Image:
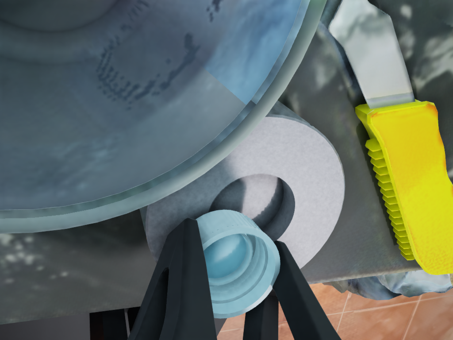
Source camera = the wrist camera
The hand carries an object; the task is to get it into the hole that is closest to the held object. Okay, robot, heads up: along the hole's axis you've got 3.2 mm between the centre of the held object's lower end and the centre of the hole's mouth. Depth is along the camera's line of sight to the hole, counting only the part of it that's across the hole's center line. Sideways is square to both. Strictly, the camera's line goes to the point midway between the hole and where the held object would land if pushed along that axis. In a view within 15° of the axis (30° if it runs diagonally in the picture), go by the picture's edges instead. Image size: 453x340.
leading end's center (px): (217, 249)
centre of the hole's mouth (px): (252, 215)
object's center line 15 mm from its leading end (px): (232, 273)
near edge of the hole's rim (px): (234, 180)
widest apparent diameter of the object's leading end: 89 px
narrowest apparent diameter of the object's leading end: 73 px
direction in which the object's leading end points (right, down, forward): [-0.34, -0.32, 0.88]
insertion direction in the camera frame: [-0.30, -0.44, 0.85]
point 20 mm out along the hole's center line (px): (275, 250)
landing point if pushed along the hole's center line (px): (214, 243)
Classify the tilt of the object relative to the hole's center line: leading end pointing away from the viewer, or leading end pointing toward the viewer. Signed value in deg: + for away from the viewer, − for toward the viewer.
5
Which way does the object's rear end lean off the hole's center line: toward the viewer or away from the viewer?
toward
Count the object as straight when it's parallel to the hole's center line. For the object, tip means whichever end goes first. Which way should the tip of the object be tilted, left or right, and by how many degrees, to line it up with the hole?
Right, 5 degrees
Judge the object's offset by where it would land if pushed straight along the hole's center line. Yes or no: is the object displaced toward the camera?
No
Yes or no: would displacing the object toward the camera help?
Yes
